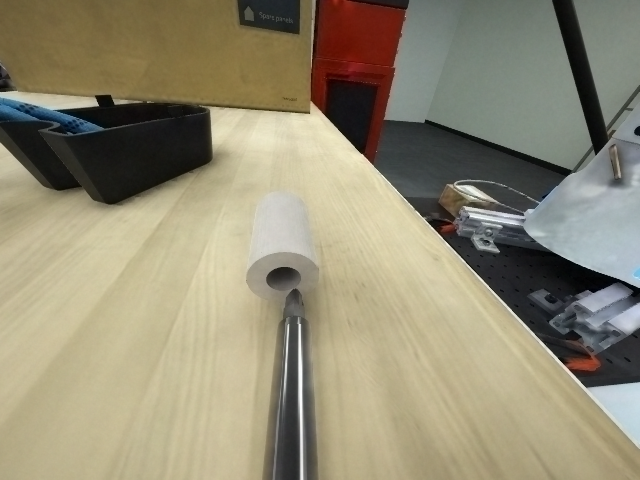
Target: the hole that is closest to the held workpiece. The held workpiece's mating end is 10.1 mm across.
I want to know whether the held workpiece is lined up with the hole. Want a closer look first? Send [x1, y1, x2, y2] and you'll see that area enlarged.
[210, 230, 380, 400]
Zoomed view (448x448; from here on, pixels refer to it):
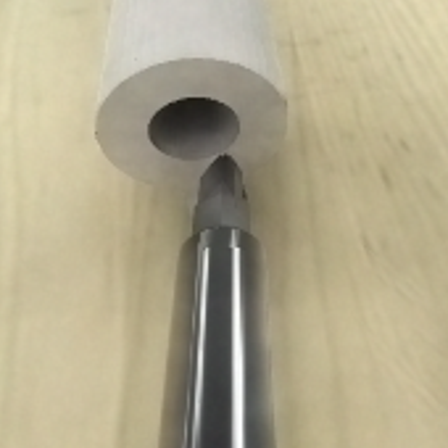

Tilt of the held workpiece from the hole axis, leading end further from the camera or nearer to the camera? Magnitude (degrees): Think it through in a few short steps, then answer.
If it were straight, the held workpiece would be seen about 50° from end-on
It's seen about 44° from end-on
Its rear end leans 50 - 44 = 6° nearer to the camera, so its leading end points further from the camera
=> further, 6 degrees

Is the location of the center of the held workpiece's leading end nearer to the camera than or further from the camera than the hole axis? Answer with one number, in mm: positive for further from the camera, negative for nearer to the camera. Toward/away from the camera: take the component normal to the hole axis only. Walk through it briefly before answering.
Leading end at [224, 160], hole at [194, 130]
Gap along the axis ≈ 4.0 mm
Pushed straight in, it lands at [222, 137]
Its miss has a component of 10.0 px further from the camera
Scale that way ≈ 4.94 px/mm
Offset = 10.0 / 4.94 = 2.0 mm
=> 2.0
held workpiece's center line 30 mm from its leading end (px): [218, 396]
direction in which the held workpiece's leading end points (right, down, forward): [-0.08, -0.52, 0.85]
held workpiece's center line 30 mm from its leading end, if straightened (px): [243, 410]
